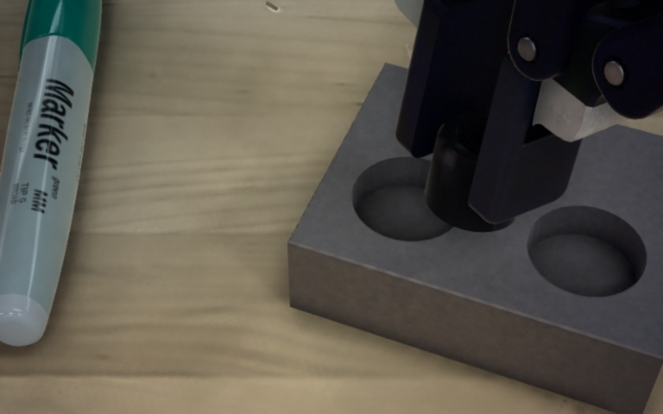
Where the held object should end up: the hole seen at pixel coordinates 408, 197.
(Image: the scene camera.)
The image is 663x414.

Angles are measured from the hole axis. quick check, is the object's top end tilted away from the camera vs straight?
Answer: yes

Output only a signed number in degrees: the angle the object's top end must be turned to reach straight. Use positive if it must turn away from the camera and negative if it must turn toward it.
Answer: -8

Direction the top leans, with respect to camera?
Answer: Away from the camera.

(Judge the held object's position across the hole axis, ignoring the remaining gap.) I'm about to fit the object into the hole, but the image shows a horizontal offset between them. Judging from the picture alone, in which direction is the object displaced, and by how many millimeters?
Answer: Right, 13.9 mm.

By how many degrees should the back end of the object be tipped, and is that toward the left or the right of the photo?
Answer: 5°, toward the left.

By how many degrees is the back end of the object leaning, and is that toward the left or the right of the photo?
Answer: 5°, toward the right.

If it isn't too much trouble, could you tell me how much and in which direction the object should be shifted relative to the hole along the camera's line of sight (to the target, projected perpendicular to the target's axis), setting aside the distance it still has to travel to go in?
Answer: 10.4 mm away from the camera

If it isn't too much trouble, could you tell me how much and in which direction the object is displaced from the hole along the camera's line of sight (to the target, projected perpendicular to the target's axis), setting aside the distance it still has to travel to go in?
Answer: 10.4 mm toward the camera

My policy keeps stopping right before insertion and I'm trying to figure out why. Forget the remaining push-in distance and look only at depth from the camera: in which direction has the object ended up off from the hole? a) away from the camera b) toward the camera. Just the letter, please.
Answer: b
